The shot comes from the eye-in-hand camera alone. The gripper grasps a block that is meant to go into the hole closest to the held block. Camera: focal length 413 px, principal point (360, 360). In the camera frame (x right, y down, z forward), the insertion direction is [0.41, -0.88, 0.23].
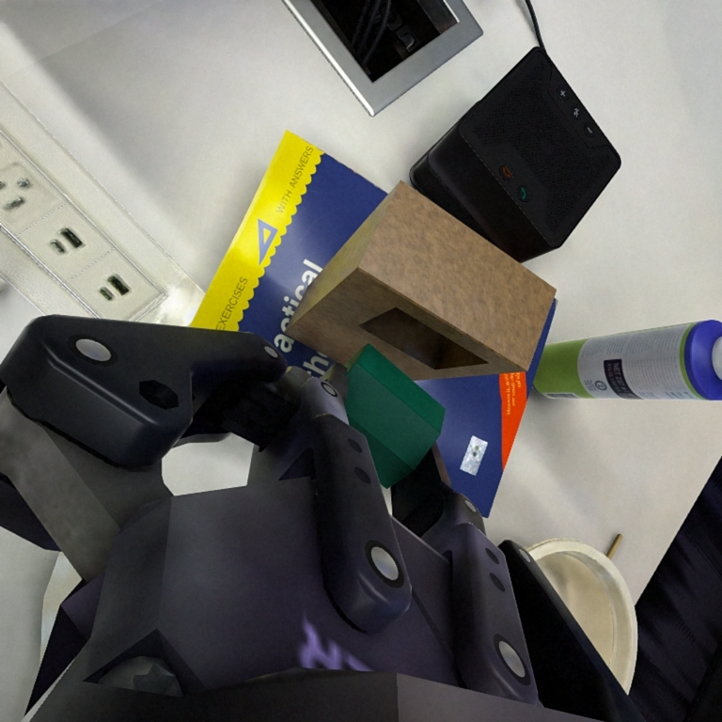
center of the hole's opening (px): (418, 343)
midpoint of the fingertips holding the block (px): (369, 420)
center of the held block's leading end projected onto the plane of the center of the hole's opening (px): (416, 345)
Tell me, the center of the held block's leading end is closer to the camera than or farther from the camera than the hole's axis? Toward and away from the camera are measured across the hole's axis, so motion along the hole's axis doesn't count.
farther
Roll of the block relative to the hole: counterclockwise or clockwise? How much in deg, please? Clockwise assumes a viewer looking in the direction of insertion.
8 degrees counterclockwise
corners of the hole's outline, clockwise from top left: (357, 325), (395, 306), (489, 363), (434, 369)
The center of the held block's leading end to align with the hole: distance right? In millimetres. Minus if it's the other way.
0.4
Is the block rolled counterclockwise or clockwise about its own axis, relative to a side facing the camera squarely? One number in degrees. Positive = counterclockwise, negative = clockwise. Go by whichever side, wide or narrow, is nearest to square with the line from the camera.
-11
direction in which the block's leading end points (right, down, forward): [0.62, -0.76, 0.20]
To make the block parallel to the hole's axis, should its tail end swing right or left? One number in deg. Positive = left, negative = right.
-14
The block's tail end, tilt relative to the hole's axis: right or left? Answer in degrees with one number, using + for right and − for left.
-14
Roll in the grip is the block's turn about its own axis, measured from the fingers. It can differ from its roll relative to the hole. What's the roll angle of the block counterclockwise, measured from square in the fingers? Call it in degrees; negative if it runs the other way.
3
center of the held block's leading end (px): (402, 377)
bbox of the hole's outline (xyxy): [357, 306, 489, 369]
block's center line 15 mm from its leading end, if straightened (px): (387, 411)
